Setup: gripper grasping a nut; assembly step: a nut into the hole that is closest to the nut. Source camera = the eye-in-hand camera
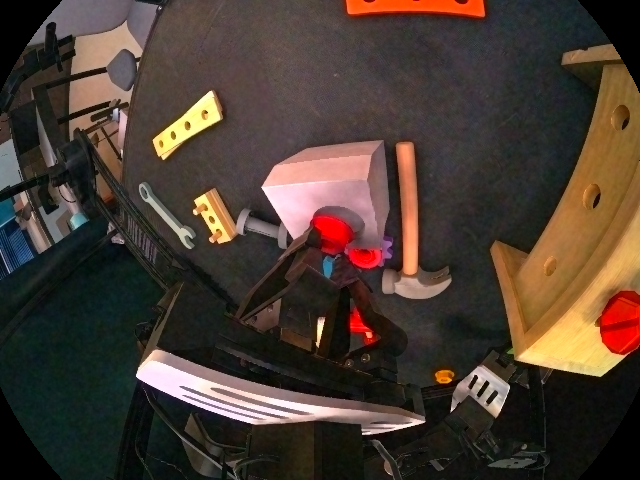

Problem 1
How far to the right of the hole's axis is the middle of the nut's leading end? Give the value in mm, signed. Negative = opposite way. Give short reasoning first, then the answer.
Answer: Leading end at x=331, y=230, hole at x=338, y=224
Gap along the axis ≈ 1.7 mm
Pushed straight in, it lands at x=332, y=228
Its miss has a component of 5.0 px to the left
Scale that way ≈ 1.37 px/mm
Offset = 5.0 / 1.37 = 3.6 mm
Final answer: -3.6

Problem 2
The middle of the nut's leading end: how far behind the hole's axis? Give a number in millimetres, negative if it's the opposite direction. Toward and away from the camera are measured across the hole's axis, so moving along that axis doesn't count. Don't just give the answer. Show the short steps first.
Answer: Leading end at x=331, y=230, hole at x=338, y=224
Gap along the axis ≈ 1.7 mm
Pushed straight in, it lands at x=332, y=228
Its miss has a component of 5.1 px away from the viewer
Scale that way ≈ 0.83 px/mm
Offset = 5.1 / 0.83 = 6.1 mm
Final answer: +6.1
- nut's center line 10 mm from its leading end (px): x=327, y=241
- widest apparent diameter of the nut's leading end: 47 px
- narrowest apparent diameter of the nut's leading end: 25 px
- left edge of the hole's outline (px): x=312, y=217
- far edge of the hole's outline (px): x=334, y=239
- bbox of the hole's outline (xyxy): [312, 205, 365, 241]
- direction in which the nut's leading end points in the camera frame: [0.32, -0.82, 0.48]
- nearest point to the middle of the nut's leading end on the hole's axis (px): x=338, y=226
